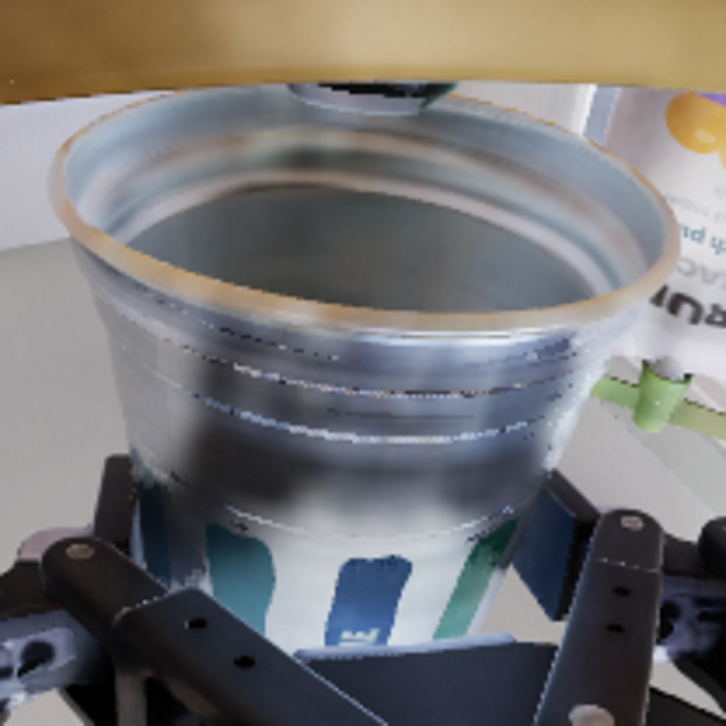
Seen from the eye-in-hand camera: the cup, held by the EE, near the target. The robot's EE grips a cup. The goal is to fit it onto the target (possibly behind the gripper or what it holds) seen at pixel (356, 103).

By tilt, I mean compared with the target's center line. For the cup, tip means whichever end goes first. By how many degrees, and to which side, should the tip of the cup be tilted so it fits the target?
2° to the right

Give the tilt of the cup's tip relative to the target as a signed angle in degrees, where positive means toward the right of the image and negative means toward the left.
-2°

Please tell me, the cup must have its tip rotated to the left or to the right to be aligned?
To the right.

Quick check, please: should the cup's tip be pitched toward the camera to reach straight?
Yes

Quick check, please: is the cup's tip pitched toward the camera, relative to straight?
No

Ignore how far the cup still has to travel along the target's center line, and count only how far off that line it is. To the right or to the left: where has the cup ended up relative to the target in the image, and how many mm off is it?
To the right, 3 mm
